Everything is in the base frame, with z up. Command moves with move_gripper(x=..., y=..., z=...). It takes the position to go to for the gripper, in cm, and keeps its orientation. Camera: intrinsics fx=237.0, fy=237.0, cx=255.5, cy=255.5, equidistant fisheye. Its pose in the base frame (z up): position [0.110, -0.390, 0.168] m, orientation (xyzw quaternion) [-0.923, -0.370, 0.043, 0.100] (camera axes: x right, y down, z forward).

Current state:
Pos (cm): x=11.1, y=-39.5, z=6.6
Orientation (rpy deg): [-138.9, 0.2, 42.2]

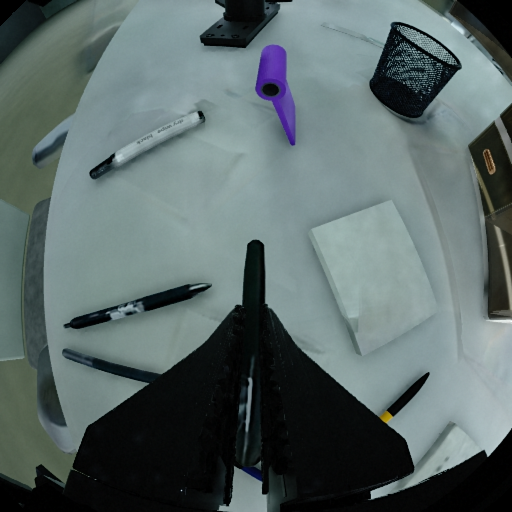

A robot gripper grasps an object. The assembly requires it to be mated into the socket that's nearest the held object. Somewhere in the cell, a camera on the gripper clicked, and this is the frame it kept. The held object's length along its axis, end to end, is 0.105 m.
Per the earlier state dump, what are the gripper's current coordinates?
x=11.1, y=-39.5, z=6.6
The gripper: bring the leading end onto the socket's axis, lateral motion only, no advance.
move_gripper(x=11.1, y=-39.5, z=6.9)
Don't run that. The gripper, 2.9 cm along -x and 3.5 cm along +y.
move_gripper(x=8.2, y=-36.0, z=6.6)
